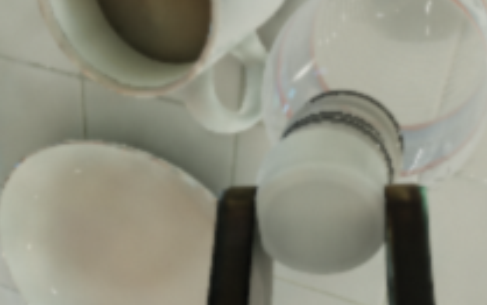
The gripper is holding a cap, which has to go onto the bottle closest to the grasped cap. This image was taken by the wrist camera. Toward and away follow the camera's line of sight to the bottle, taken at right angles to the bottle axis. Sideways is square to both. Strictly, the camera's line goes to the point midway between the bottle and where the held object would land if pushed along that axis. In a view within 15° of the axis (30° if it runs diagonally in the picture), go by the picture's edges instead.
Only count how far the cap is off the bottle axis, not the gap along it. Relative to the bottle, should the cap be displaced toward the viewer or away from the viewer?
Away from the viewer
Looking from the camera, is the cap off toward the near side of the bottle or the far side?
Near side
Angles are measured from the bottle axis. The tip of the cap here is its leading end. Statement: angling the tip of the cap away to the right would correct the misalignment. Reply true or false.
true
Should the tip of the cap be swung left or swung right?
It should be swung right.
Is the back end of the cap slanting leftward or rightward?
It slants rightward.
